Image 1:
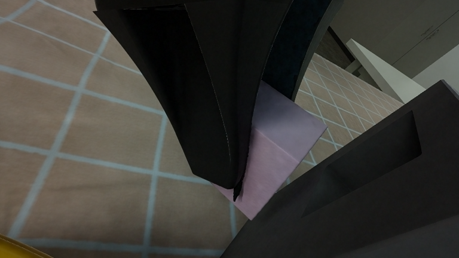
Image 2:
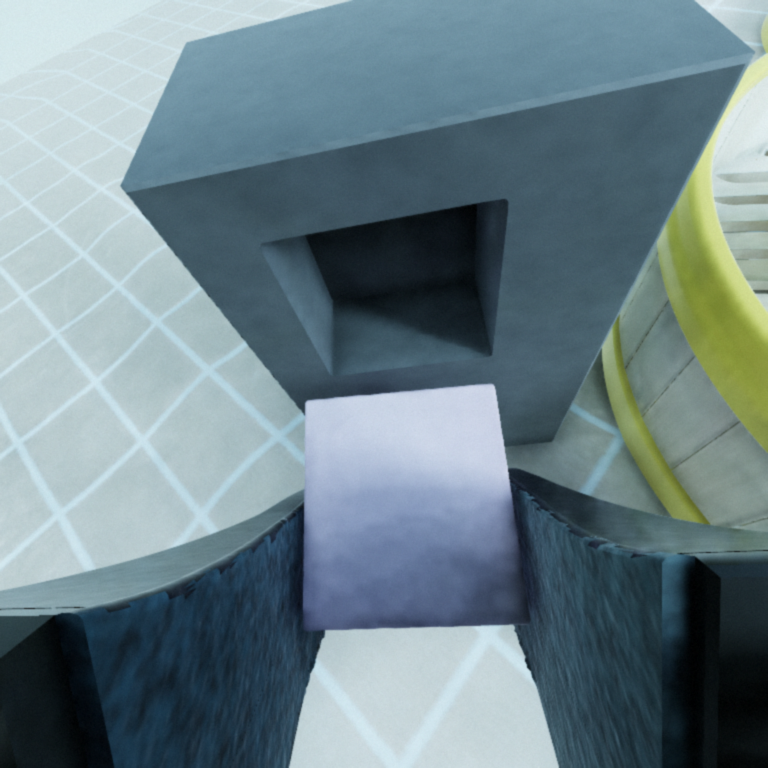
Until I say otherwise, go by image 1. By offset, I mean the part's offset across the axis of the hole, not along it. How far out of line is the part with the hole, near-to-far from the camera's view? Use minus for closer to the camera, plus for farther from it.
+14.4 mm
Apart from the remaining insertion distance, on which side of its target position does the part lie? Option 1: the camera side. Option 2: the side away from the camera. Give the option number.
2
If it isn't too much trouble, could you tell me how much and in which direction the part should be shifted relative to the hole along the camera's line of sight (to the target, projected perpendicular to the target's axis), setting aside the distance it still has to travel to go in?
14.4 mm toward the camera
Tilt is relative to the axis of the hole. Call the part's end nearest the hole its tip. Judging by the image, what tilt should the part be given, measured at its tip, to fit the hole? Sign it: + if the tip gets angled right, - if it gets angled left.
-7.9°
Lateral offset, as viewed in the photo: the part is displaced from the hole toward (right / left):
Left
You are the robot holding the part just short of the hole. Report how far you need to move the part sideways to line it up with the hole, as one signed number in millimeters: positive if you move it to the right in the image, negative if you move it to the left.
+20.4 mm
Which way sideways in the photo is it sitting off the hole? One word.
left
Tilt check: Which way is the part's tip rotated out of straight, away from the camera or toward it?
The tip is rotated 6.6° toward the camera.
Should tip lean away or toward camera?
away
